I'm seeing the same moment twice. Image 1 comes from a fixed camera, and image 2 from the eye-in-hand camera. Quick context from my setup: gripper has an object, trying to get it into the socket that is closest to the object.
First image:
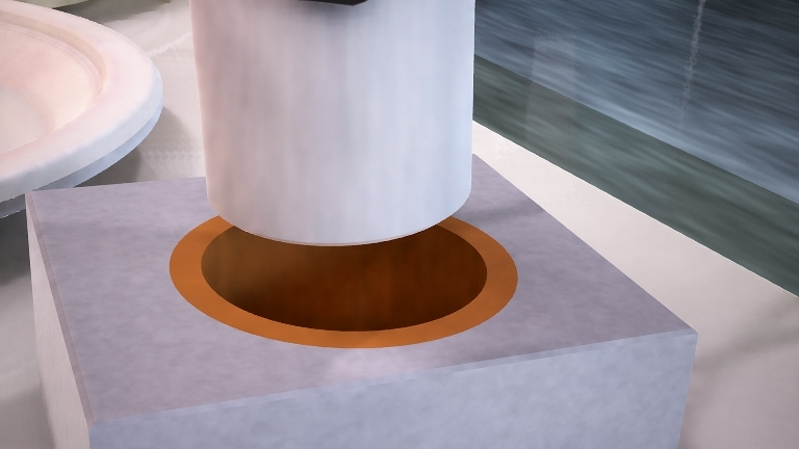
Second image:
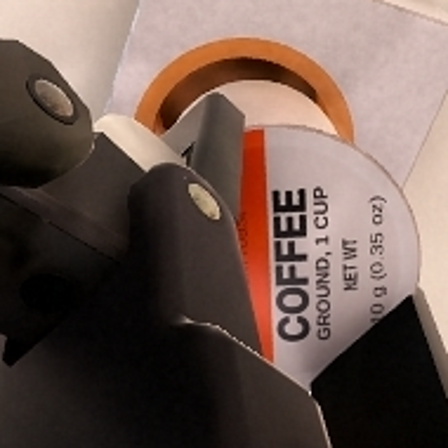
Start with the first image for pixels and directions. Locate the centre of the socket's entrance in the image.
x=345, y=262
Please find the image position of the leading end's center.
x=339, y=191
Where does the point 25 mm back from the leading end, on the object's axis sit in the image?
x=334, y=24
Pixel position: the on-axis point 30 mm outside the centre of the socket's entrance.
x=353, y=67
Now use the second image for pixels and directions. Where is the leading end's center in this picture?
x=252, y=164
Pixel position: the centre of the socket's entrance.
x=242, y=145
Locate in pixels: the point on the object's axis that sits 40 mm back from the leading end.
x=269, y=250
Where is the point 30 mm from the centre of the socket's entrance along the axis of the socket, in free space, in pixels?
x=248, y=207
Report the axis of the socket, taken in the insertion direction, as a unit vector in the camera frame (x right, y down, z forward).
[0.03, -0.26, 0.96]
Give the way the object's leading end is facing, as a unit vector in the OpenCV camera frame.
[0.02, -0.19, 0.98]
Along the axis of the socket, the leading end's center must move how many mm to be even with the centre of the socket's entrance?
10.9 mm
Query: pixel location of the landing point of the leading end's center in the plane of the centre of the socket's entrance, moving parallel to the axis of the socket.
x=249, y=144
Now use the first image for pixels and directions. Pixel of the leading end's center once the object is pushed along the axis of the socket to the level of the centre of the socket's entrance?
x=337, y=258
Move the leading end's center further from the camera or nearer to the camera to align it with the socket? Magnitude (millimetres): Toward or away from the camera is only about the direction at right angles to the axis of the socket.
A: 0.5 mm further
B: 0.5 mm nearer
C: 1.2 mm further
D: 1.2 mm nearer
D
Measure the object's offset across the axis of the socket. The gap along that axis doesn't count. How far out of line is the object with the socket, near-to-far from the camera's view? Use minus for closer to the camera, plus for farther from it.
+1.2 mm
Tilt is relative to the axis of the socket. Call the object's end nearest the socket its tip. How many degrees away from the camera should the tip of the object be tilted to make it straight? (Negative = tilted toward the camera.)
-2°
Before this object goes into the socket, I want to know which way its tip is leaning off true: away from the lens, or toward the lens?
Away from the lens
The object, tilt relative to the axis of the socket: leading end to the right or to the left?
right
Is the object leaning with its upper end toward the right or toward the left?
Its upper end is leaning toward the left.
